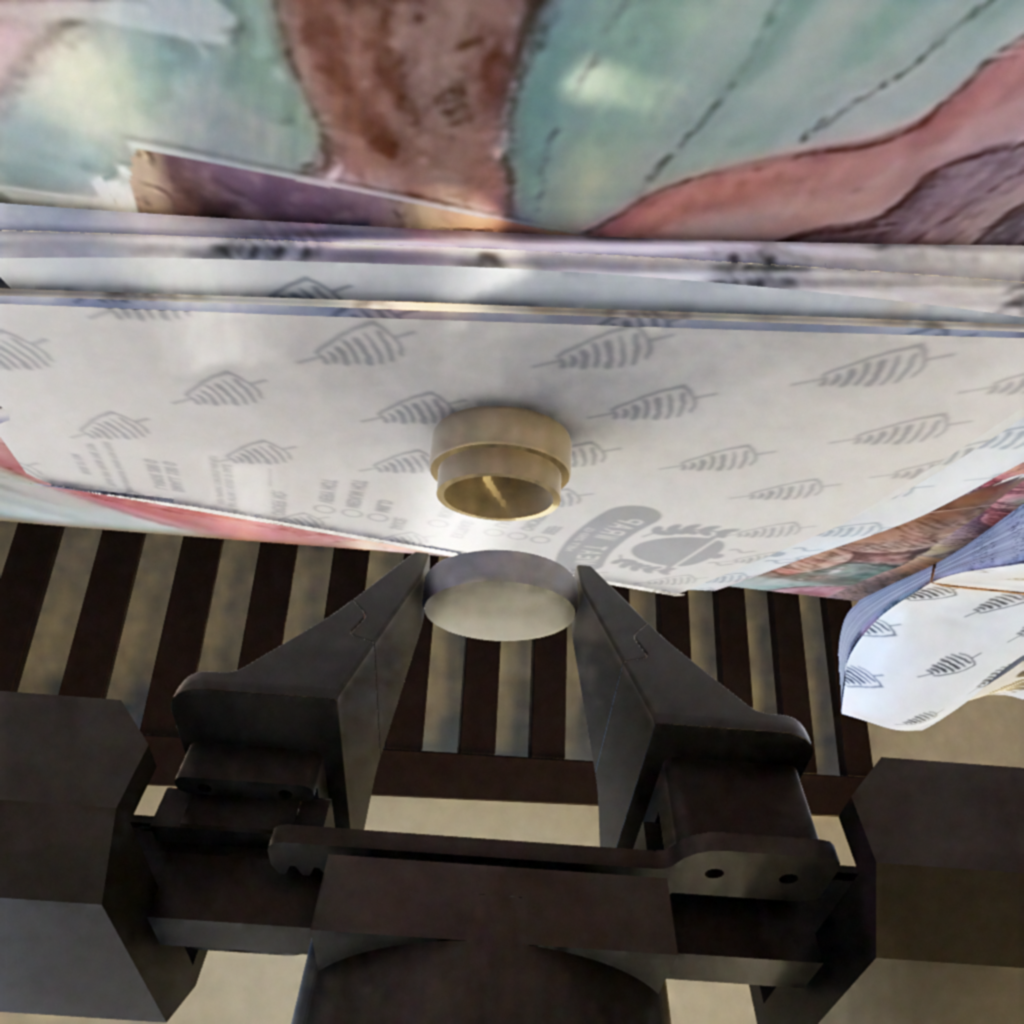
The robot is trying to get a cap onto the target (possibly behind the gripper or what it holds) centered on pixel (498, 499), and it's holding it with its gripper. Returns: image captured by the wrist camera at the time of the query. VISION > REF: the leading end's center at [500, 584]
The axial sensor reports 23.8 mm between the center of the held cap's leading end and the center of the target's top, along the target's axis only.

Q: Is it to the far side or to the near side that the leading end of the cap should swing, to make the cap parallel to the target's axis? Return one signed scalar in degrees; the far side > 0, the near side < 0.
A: -9
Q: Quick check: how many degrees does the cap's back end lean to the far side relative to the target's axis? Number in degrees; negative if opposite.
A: -9
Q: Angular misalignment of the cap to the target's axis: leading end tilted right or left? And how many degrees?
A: 1 deg left
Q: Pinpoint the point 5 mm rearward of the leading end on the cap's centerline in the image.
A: [500, 602]
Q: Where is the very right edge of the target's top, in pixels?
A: [561, 502]
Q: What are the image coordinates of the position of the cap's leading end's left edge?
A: [424, 581]
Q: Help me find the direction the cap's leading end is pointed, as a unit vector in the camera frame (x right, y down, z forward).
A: [0.03, -0.86, 0.51]
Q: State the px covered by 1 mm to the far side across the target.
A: 1.4
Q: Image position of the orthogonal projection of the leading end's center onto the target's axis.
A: [493, 584]
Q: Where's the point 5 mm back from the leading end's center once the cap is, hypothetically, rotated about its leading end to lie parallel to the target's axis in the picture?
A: [500, 603]
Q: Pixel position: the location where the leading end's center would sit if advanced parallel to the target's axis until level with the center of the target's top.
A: [505, 499]
